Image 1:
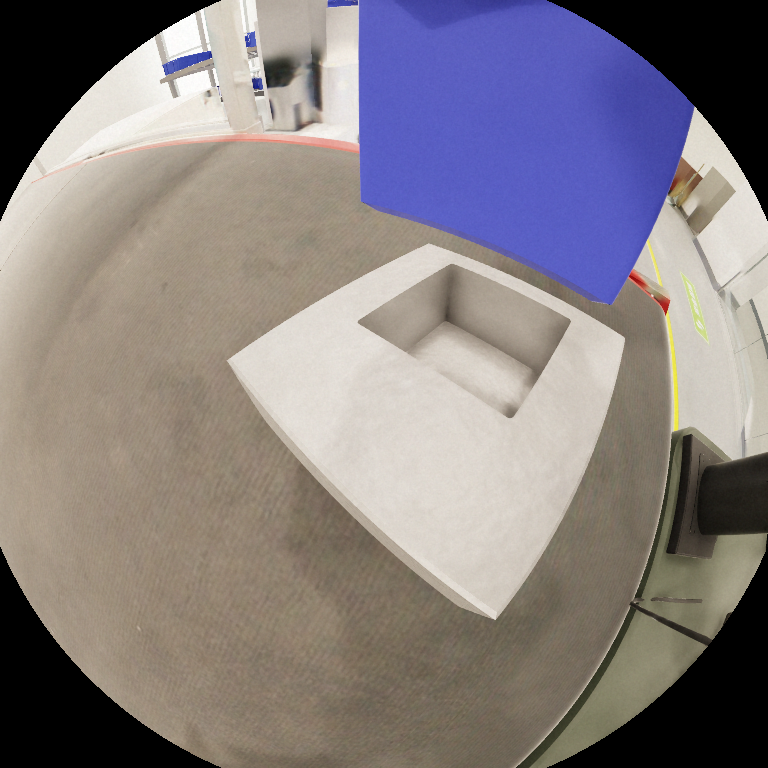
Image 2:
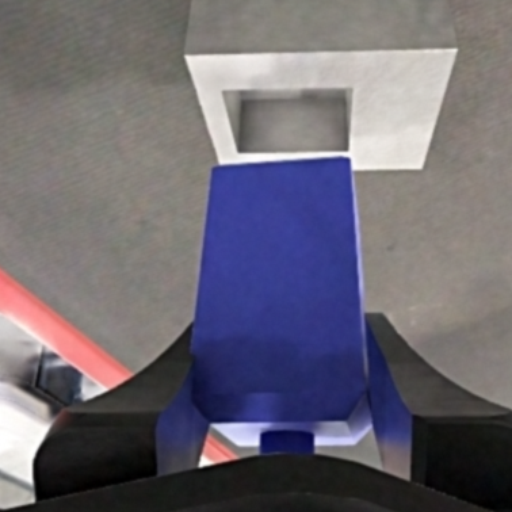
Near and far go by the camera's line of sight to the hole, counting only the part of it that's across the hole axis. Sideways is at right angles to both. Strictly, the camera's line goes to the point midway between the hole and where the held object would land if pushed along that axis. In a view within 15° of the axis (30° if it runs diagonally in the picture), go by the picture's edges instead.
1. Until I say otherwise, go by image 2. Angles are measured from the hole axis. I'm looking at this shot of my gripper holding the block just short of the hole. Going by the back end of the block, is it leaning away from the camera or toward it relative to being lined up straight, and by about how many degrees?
Toward the camera, 5°
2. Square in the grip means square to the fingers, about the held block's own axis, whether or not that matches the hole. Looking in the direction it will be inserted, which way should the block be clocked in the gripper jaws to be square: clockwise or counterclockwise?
Clockwise
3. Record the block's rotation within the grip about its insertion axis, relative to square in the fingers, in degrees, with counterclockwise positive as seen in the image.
+7°
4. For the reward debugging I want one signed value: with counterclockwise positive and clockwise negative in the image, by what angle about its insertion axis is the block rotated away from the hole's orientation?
6°
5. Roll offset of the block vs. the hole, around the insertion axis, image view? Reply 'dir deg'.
ccw 6
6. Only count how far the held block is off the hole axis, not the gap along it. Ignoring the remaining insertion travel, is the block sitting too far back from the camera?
No.
